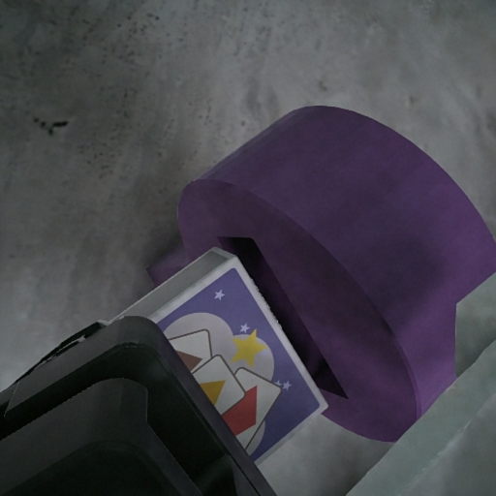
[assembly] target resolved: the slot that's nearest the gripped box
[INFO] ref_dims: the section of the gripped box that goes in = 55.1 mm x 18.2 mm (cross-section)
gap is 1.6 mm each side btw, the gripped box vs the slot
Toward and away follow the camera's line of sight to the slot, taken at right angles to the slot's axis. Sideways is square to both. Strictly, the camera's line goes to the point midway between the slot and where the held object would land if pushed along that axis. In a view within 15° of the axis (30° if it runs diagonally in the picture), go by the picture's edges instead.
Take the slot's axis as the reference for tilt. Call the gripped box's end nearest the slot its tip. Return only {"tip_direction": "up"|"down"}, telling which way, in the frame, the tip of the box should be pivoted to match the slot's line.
{"tip_direction": "up"}

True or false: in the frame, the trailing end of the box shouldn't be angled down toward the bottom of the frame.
False

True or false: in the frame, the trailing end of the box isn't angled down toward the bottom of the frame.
True

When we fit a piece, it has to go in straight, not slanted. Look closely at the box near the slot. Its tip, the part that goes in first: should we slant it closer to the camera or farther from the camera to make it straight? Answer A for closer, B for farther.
B

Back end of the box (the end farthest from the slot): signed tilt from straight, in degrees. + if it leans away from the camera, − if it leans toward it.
8.9°
